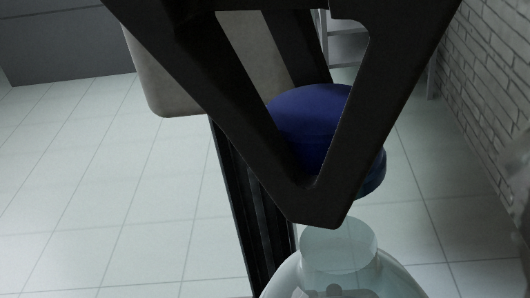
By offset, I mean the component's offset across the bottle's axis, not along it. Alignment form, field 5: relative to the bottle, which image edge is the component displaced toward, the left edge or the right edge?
Left edge

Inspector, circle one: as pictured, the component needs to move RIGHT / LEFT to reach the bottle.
Right

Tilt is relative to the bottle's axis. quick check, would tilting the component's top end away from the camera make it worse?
yes

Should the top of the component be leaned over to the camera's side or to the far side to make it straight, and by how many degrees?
To the camera's side, 5 degrees.
